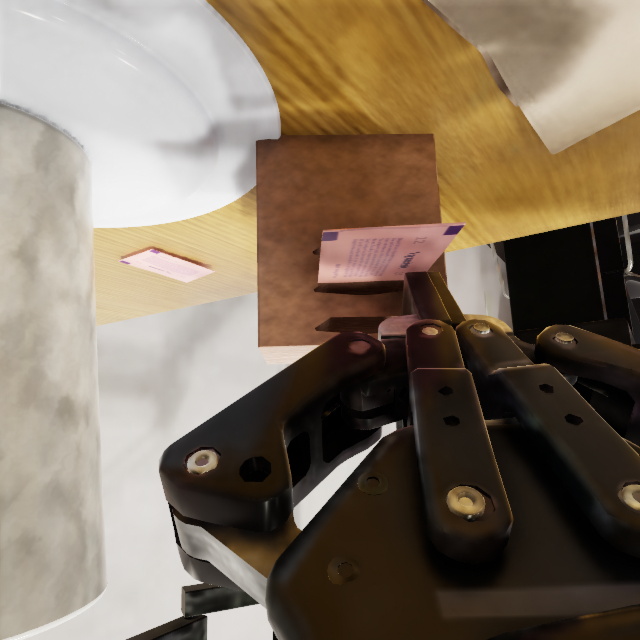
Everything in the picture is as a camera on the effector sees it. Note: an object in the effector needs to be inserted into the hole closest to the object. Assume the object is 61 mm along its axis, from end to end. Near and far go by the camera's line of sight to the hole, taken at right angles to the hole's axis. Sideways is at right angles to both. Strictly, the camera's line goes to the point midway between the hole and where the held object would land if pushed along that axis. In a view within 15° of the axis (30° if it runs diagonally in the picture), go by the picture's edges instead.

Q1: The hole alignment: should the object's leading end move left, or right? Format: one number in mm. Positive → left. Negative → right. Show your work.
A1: Leading end at (369, 281), hole at (367, 286)
Gap along the axis ≈ 7.1 mm
Pushed straight in, it lands at (366, 286)
Its miss has a component of 1.0 px left
Scale that way ≈ 2.81 px/mm
Offset = 1.0 / 2.81 = 0.4 mm
Answer: -0.4

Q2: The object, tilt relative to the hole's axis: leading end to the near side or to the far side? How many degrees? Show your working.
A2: If it were straight, the object would be seen about 18° from end-on
It's seen about 13° from end-on
Its rear end leans 18 - 13 = 5° to the near side, so its leading end points to the far side
Answer: Far side, 5°

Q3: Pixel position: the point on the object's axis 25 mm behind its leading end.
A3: (377, 264)

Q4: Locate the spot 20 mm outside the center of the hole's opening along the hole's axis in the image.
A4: (375, 269)

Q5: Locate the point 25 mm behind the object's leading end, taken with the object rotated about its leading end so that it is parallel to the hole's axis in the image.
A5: (380, 257)
